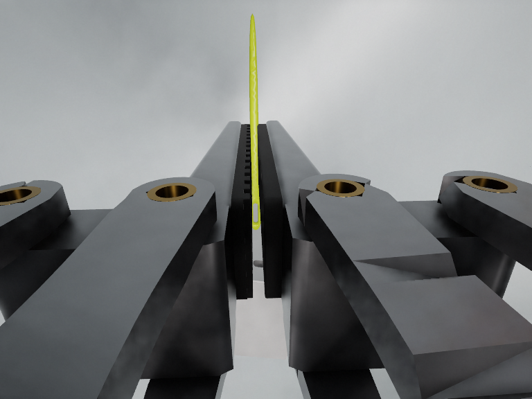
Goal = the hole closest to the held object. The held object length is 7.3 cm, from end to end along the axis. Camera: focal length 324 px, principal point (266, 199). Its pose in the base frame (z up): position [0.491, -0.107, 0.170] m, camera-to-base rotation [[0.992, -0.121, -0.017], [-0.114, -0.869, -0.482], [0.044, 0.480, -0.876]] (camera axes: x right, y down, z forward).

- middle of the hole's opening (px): (260, 263)
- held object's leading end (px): (255, 229)
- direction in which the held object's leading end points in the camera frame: [0.00, 0.88, 0.47]
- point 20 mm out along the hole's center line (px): (269, 225)
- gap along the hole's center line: 19.0 mm
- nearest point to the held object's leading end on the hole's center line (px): (268, 227)
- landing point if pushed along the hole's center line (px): (247, 266)
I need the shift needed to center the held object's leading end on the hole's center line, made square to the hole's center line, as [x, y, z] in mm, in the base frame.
[5.1, -1.6, -3.0]
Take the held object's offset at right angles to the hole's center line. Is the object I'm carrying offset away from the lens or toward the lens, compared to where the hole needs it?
It's offset toward the lens.
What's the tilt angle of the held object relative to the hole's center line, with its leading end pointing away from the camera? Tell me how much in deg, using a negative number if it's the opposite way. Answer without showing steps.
1
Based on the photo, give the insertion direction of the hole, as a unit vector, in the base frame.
[-0.30, -0.95, 0.00]
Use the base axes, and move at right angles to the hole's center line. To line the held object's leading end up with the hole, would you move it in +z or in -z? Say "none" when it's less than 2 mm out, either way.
-z
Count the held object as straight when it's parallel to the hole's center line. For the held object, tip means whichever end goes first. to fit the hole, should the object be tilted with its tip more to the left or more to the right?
left
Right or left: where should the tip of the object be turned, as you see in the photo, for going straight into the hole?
left
